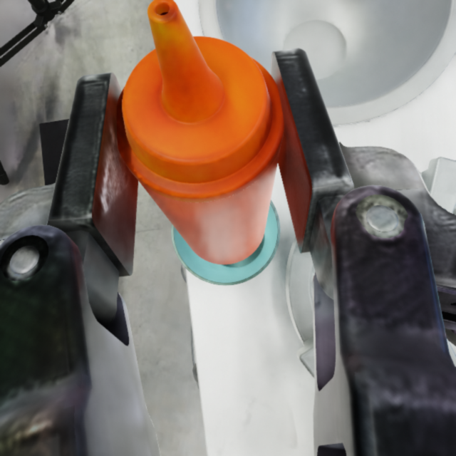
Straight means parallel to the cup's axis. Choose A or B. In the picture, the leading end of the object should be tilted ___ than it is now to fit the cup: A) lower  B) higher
B

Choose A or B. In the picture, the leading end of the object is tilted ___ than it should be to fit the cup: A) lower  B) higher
A

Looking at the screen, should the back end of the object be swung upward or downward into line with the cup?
downward

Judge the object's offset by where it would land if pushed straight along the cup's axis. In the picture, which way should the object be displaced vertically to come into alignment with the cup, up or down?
Down

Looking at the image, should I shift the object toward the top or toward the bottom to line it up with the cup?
Shift it toward the bottom of the image.
